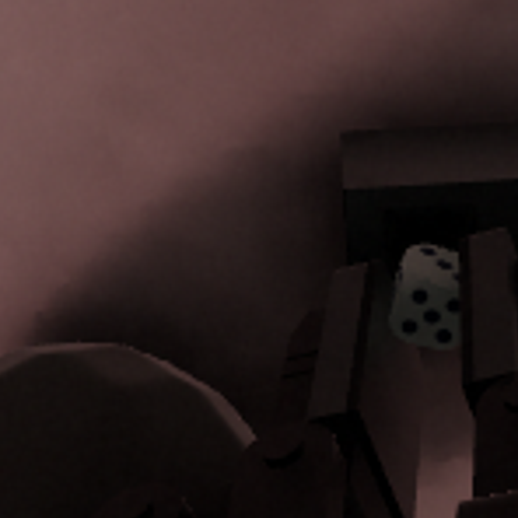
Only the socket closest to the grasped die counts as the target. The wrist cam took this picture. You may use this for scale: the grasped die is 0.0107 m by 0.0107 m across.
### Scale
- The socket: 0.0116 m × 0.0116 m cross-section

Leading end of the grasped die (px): [434, 277]
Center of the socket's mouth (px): [430, 246]
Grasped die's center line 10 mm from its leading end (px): [432, 313]
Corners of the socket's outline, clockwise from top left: [389, 214], [468, 209], [469, 277], [392, 282]
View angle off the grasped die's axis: 30 degrees
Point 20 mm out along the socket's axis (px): [441, 319]
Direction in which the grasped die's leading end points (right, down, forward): [0.09, -0.42, 0.90]
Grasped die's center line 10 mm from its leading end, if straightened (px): [440, 315]
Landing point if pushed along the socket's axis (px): [430, 248]

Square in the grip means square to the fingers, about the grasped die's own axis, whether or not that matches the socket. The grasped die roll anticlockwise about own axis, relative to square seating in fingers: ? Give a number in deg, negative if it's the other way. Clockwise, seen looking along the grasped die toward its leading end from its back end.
-33

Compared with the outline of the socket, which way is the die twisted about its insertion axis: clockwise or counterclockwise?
It's twisted clockwise.

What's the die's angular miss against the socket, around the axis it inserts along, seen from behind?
18 degrees clockwise

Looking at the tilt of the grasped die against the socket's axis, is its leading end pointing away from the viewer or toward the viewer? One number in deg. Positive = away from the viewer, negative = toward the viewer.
+2

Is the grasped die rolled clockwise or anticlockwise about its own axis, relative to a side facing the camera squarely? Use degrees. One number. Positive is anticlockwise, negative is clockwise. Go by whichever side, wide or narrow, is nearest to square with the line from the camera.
-13
